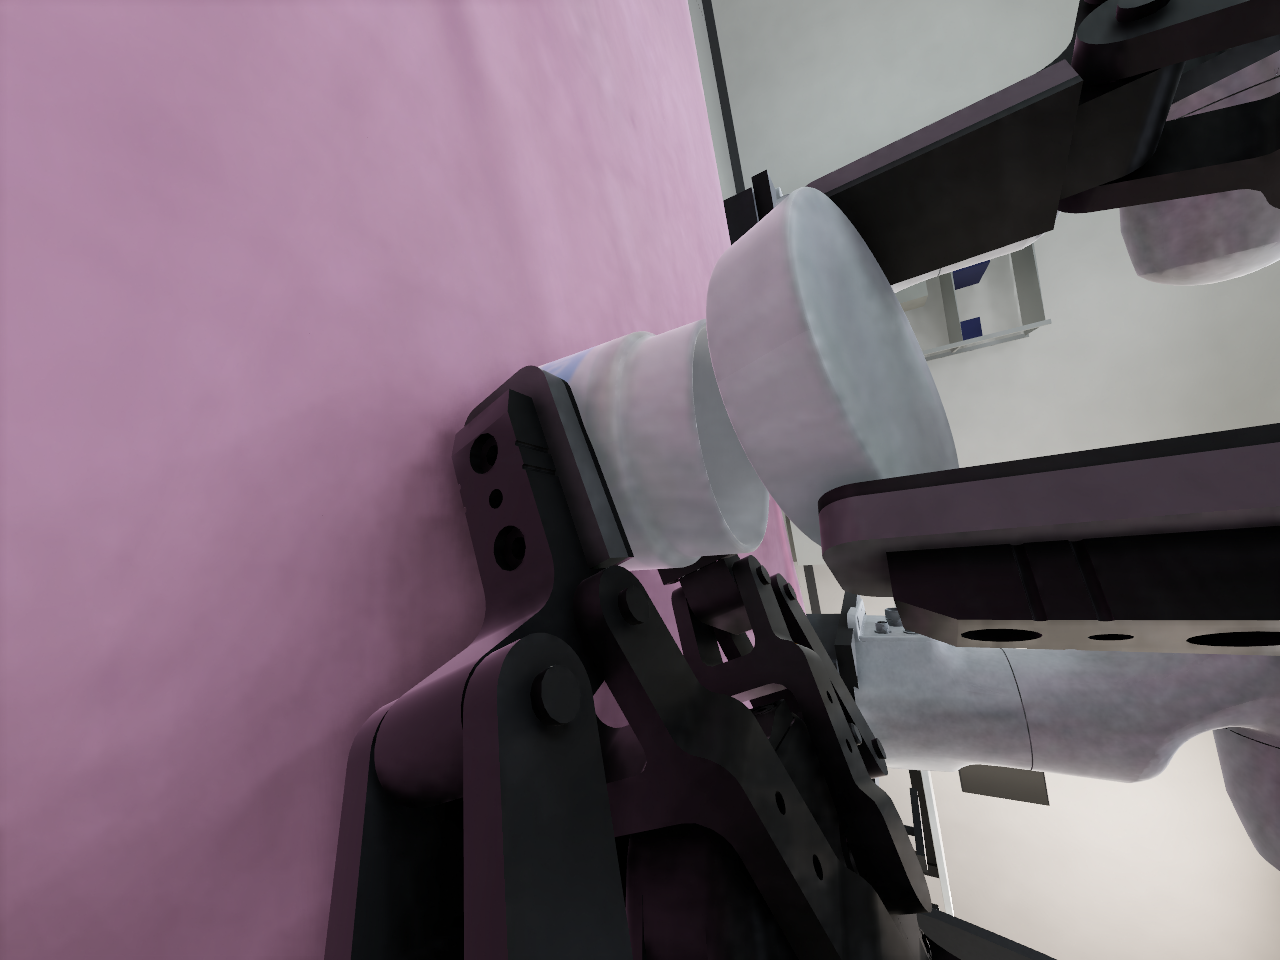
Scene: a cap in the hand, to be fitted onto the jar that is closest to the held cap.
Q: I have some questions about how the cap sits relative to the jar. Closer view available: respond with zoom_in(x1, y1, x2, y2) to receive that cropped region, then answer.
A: zoom_in(420, 10, 1040, 630)
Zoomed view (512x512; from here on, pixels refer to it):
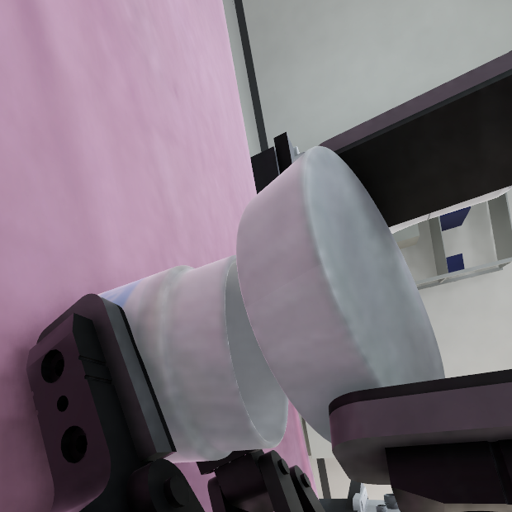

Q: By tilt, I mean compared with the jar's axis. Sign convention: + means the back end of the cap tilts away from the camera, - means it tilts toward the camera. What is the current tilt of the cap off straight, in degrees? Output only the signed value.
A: -15

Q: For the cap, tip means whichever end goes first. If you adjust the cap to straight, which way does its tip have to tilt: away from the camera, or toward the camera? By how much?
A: Toward the camera, 15 degrees

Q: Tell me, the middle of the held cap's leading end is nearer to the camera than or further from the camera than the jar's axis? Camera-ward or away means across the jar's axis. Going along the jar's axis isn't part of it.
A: nearer

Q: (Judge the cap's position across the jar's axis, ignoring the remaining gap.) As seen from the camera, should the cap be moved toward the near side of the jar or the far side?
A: far

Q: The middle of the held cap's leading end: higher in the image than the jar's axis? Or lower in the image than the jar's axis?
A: higher

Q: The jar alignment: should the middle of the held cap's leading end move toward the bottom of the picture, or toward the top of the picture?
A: down

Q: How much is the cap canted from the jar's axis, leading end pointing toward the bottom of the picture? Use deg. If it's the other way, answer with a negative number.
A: 11

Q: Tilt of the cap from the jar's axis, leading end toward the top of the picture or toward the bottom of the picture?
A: down
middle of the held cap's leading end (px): (320, 319)
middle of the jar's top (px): (262, 351)
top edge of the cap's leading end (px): (272, 199)
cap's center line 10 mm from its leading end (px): (369, 297)
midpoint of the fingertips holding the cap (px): (346, 295)
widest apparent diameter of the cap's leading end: 271 px
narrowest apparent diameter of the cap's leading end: 110 px
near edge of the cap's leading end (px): (252, 339)
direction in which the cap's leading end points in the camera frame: [-0.66, 0.28, 0.70]
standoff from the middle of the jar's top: 14.6 mm
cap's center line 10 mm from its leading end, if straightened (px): (374, 306)
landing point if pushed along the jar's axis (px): (252, 334)
